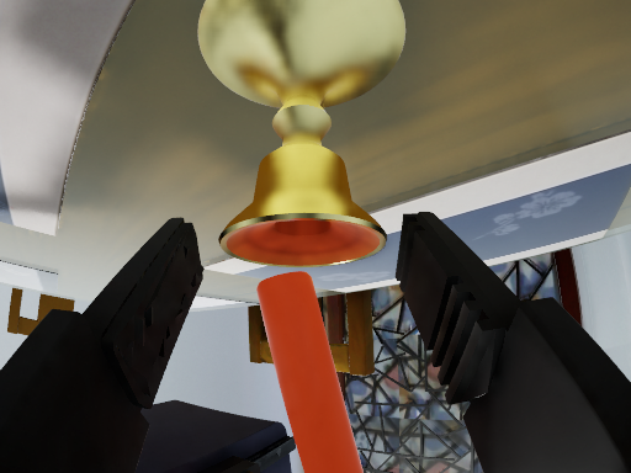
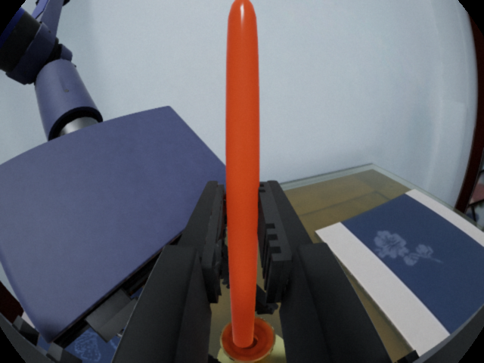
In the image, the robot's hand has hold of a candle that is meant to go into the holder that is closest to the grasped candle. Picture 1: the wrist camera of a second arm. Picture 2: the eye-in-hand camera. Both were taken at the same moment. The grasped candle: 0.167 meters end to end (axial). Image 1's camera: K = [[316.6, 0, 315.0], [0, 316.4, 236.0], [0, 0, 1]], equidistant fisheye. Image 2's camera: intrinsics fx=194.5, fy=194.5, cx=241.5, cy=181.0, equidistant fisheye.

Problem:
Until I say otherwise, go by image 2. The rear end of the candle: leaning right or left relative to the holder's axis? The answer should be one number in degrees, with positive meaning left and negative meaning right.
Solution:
-9
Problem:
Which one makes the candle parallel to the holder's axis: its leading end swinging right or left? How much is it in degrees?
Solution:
Right, 9°
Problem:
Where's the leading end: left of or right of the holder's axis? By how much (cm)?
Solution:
Left, 0.29 cm
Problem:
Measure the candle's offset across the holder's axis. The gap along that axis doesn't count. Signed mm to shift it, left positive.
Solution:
-2.9 mm
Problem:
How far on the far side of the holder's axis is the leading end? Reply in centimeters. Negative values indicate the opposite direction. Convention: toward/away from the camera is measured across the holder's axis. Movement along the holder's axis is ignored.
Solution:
-0.31
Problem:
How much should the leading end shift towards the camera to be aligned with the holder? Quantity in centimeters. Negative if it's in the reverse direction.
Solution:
-0.31
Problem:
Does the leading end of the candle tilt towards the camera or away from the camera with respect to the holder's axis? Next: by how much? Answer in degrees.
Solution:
Towards, 9°
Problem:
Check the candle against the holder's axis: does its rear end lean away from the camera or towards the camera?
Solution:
Away
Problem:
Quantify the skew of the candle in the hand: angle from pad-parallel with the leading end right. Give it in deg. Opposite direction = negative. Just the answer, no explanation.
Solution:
0
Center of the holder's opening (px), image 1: (303, 248)
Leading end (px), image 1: (283, 279)
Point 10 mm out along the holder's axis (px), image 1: (303, 296)
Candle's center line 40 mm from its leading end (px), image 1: (331, 464)
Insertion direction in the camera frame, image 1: [-0.03, -0.95, 0.32]
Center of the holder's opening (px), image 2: (247, 338)
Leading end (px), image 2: (243, 340)
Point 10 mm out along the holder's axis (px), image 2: (245, 333)
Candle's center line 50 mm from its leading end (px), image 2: (243, 284)
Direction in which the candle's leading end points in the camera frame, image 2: [0.00, 0.97, 0.23]
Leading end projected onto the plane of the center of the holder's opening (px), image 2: (244, 343)
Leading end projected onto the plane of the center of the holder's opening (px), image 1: (283, 249)
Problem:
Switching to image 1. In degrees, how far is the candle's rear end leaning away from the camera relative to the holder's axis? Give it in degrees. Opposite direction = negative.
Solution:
-1
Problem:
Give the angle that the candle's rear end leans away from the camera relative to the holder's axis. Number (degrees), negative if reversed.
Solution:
-1
